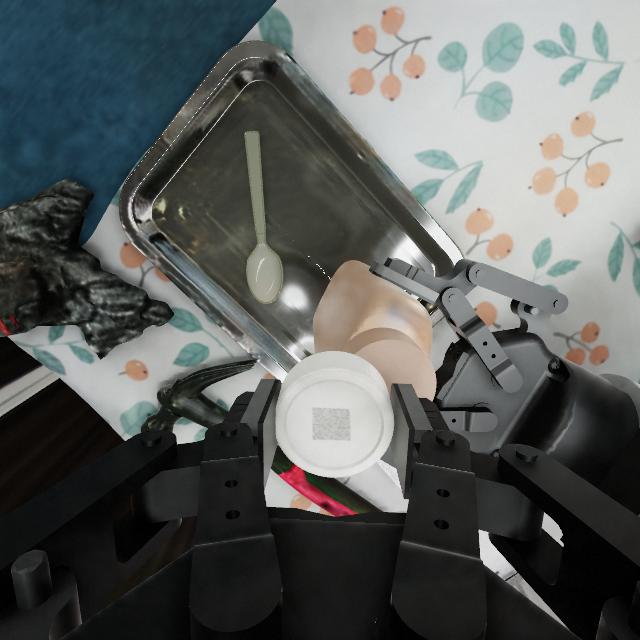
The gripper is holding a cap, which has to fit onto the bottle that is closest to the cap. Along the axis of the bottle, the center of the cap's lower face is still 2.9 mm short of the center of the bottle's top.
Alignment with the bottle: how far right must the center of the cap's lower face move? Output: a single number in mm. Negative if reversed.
22

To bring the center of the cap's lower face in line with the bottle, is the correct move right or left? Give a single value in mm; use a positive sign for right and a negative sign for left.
22

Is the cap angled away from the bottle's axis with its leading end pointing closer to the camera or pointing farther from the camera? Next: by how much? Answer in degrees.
0.0 degrees

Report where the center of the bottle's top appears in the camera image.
[388, 386]

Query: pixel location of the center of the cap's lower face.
[333, 402]

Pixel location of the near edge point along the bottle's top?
[375, 341]

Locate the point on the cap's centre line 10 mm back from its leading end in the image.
[333, 415]

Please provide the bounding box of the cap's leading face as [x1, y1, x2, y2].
[279, 350, 389, 451]

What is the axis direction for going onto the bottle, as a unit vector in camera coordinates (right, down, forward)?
[-0.03, -0.23, 0.97]

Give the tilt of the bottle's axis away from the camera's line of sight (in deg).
24.6

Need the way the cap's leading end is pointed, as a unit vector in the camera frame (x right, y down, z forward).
[0.03, -0.25, 0.97]

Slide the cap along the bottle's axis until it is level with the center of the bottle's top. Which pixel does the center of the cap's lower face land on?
[333, 399]

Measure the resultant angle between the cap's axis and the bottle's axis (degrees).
4.0
